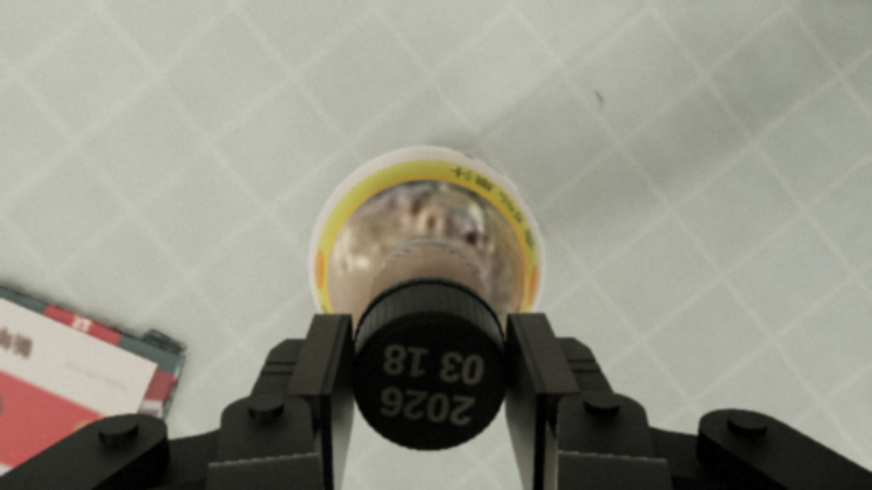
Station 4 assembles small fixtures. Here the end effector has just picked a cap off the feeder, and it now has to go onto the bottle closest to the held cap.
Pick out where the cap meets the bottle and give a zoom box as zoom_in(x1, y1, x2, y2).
zoom_in(300, 150, 640, 490)
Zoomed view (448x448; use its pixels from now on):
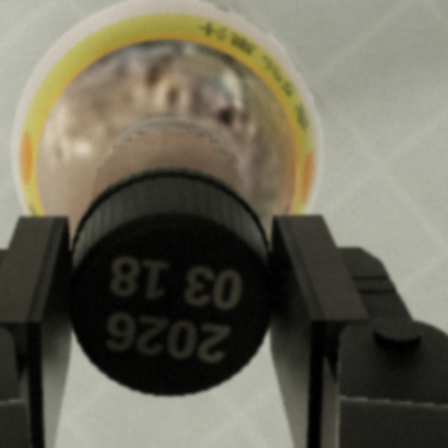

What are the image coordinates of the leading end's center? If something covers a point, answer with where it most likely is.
x=170, y=259

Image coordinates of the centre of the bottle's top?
x=167, y=206

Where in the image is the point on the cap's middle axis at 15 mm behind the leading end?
x=171, y=305

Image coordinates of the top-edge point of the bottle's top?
x=167, y=129

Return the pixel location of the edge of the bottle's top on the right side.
x=245, y=206

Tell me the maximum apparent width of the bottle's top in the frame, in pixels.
155 px

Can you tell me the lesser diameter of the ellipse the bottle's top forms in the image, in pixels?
151 px

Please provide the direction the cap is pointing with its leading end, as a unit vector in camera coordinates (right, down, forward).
[-0.02, -0.31, 0.95]

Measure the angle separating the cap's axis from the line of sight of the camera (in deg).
25 degrees

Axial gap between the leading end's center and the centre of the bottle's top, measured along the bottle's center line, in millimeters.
Unclear when looking along the axis: roughly 0 to 15 mm. A side view would settle it.

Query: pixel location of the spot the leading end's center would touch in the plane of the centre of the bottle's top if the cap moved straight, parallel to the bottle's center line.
x=169, y=244

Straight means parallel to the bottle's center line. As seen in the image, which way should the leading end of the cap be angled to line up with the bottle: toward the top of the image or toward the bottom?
bottom

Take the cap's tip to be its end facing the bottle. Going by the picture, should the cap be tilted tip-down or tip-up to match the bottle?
tip-down

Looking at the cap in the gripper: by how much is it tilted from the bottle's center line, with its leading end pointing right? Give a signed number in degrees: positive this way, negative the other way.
0

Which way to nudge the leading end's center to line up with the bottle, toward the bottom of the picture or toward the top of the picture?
up

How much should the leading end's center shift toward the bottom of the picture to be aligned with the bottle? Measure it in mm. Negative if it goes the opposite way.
-6.3
